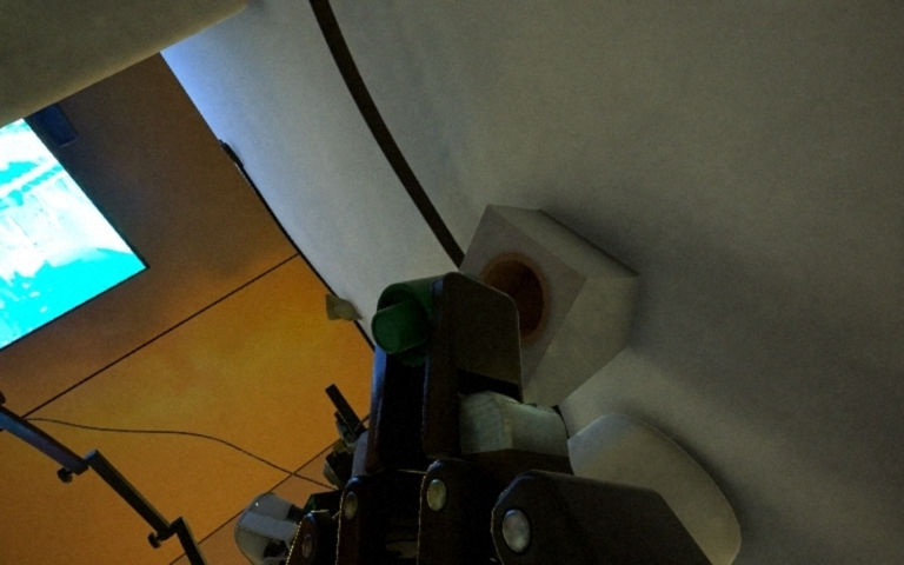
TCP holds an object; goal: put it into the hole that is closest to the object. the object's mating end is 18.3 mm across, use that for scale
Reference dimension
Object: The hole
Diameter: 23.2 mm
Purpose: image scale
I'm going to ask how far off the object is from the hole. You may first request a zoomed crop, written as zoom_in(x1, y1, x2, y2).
zoom_in(290, 80, 620, 410)
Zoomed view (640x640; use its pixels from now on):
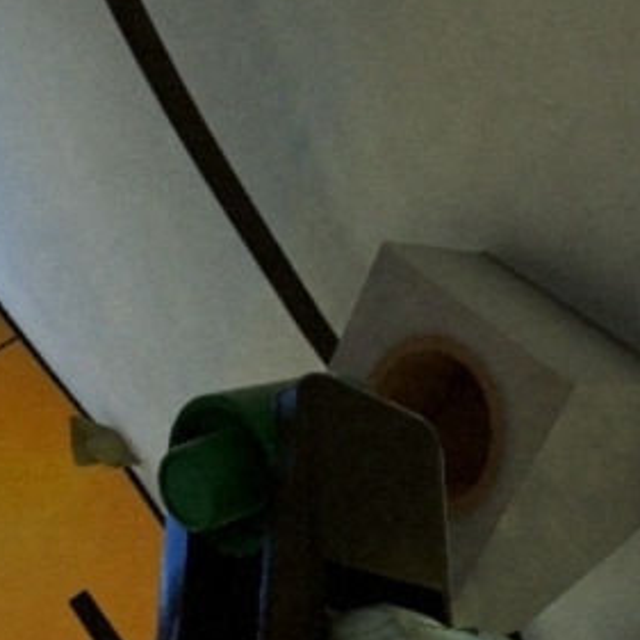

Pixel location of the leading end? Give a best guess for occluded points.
[345, 430]

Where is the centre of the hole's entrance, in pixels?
[427, 427]

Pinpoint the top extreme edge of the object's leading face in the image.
[333, 370]

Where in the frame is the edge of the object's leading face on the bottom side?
[357, 489]

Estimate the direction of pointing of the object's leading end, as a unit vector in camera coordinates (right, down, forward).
[0.66, -0.21, 0.72]

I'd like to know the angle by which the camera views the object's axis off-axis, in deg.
43°

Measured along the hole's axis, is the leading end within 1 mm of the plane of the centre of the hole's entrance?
No

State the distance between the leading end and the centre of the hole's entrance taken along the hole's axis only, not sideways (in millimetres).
21.7 mm

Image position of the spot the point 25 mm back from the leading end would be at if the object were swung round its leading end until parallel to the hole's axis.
[188, 440]

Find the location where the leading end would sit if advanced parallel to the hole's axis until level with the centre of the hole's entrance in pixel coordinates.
[451, 423]

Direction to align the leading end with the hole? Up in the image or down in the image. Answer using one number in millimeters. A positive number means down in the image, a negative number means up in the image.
0.4

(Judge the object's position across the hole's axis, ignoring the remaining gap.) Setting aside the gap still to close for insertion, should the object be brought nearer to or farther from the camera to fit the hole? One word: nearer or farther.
farther

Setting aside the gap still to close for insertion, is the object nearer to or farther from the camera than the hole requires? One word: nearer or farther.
nearer

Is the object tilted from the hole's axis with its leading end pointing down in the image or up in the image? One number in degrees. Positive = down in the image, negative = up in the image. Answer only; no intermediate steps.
-12

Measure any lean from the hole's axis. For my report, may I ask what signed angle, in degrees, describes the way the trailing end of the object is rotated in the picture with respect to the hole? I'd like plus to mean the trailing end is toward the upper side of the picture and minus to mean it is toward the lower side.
-12°

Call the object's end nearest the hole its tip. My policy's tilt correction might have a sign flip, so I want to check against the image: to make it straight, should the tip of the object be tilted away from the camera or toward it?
The tip should be tilted toward the camera.
